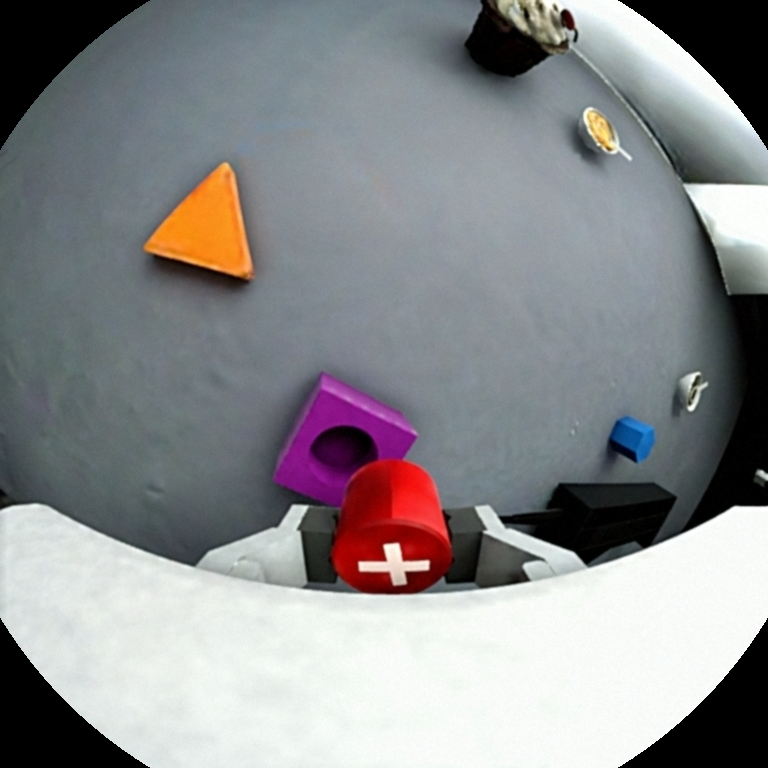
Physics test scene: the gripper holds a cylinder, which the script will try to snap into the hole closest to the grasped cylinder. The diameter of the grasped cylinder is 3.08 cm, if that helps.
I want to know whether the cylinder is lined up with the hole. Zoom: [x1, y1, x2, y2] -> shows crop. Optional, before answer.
[250, 370, 510, 630]
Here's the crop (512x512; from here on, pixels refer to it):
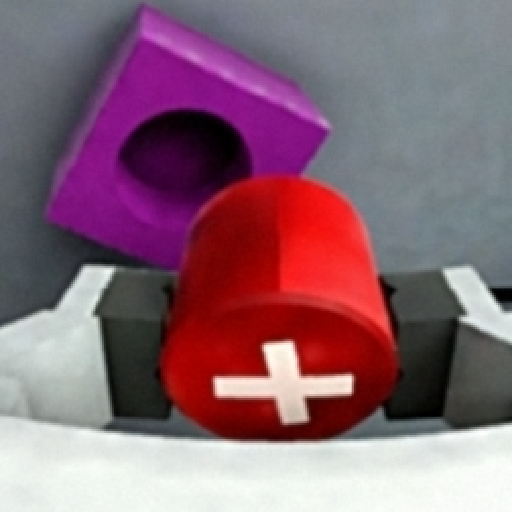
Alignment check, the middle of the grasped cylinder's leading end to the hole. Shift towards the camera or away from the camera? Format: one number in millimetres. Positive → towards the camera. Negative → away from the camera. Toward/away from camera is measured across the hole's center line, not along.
-2
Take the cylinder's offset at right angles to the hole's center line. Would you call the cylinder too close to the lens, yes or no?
Yes
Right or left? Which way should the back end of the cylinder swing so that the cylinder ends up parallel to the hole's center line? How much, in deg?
right, 12 degrees
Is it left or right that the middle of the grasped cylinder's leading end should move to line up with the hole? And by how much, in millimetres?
left, 13 mm
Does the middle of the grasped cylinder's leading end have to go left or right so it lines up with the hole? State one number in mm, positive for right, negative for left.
-13
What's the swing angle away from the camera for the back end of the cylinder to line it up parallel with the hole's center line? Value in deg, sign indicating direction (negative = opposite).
+3
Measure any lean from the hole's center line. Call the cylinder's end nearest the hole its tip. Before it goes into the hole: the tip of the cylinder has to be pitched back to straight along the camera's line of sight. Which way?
Toward the lens
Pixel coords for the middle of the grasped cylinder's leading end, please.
[277, 251]
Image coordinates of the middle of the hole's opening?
[184, 173]
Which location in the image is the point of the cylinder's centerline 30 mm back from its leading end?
[279, 380]
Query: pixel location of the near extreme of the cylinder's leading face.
[259, 174]
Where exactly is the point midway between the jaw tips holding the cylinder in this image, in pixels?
[277, 308]
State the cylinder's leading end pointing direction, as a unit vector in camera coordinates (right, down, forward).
[0.01, -0.25, 0.97]
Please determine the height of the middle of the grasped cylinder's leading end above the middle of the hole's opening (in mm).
39 mm
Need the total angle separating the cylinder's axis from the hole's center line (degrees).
12 degrees
